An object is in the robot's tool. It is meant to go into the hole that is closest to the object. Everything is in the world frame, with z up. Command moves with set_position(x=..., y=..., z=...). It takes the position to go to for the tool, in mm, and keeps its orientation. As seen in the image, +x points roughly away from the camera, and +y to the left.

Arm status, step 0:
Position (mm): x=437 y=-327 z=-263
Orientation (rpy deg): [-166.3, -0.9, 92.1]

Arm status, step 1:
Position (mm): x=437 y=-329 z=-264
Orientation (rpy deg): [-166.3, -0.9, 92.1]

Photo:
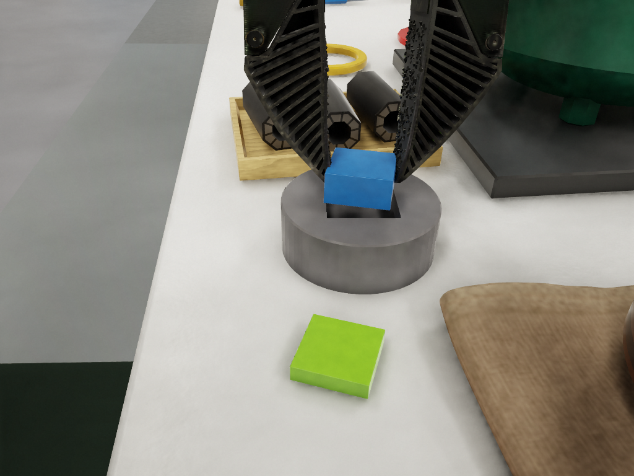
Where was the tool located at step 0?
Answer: x=437 y=-327 z=-263

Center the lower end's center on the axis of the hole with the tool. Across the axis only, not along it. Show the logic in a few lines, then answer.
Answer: Now at x=437 y=-329 z=-264
Move by x=1 y=-1 z=0
x: 437 + 1 = 438
y: -329 - 1 = -330
z: -264 + 0 = -264
Final answer: set_position(x=438, y=-330, z=-264)
